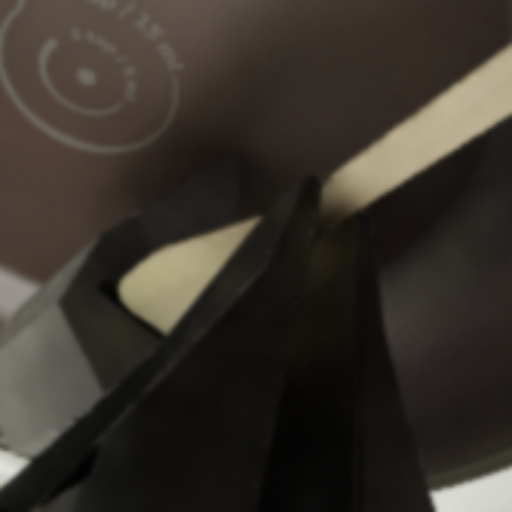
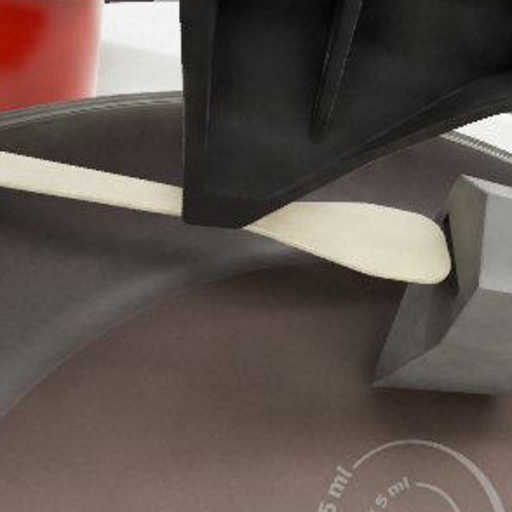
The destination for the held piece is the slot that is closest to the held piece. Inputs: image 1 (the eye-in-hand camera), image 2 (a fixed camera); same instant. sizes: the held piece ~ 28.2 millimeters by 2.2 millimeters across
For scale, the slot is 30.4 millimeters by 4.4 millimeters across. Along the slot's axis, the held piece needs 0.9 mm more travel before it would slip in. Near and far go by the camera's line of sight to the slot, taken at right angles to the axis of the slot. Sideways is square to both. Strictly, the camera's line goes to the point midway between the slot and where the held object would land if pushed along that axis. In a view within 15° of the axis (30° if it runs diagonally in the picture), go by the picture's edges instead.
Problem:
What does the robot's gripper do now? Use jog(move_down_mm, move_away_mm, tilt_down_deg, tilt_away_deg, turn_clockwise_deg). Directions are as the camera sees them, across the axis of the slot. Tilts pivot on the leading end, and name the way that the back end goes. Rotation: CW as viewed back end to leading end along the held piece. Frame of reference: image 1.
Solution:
jog(-0.7, -0.4, 1, 0, 7)
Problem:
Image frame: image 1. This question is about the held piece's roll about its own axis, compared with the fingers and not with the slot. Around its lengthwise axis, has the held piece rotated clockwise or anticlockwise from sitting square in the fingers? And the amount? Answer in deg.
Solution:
1° clockwise
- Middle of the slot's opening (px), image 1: [148, 321]
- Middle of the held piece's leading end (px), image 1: [152, 322]
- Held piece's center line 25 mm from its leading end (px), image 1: [213, 281]
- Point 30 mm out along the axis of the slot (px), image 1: [222, 272]
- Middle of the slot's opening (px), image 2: [450, 253]
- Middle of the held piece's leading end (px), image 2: [447, 251]
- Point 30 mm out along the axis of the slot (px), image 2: [344, 233]
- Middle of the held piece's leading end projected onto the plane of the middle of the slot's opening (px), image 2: [450, 251]
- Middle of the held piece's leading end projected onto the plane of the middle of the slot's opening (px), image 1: [150, 323]
